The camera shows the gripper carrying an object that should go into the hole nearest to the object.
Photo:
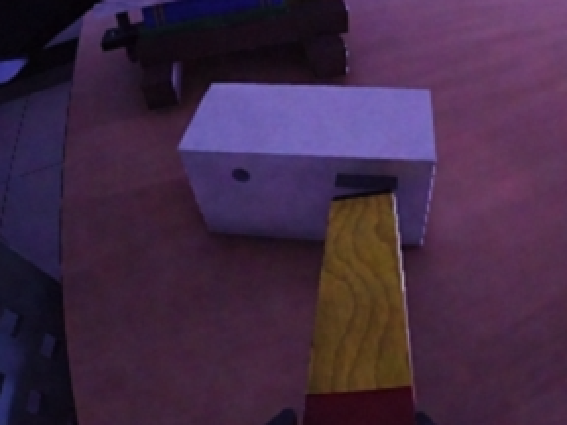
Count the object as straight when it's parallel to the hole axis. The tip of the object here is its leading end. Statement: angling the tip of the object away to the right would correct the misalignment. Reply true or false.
true
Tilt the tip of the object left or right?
Right
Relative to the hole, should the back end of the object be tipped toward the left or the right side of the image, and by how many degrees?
Toward the left side, 2 degrees
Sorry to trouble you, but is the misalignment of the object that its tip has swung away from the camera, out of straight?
Yes
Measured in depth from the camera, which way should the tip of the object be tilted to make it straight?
Toward the camera
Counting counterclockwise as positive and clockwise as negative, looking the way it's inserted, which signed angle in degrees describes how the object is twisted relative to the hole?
10°
